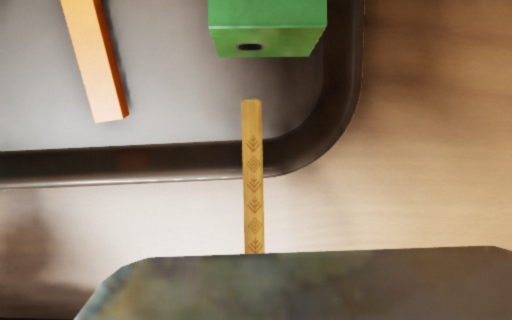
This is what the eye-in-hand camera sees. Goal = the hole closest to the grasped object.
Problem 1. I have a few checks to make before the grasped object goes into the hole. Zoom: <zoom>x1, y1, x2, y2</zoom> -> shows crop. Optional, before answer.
<zoom>180, 0, 350, 170</zoom>
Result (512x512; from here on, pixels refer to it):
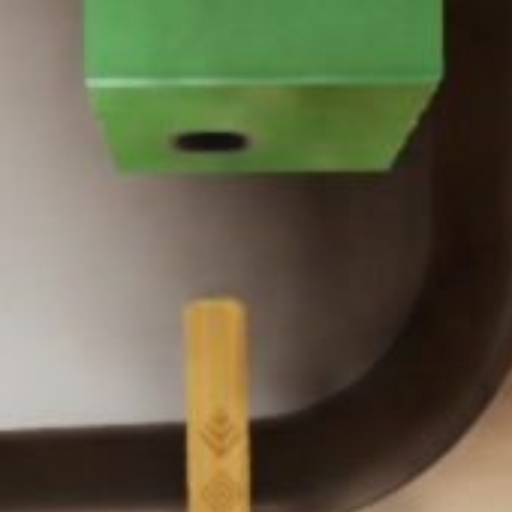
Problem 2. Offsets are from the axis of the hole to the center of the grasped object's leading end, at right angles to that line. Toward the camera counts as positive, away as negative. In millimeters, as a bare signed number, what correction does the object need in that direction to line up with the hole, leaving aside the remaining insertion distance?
3.4
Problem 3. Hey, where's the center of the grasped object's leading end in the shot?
(214, 300)
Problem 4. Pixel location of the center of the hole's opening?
(210, 142)
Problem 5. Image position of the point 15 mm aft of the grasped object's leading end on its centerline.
(217, 430)
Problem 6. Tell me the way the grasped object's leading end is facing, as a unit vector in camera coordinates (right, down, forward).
[-0.02, -1.00, 0.00]
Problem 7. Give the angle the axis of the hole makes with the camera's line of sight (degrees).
75°
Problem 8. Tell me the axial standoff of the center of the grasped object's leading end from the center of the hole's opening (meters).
0.0172 m
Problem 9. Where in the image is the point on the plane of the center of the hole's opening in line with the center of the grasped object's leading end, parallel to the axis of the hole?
(212, 149)
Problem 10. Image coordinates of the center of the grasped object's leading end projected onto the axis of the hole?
(213, 296)
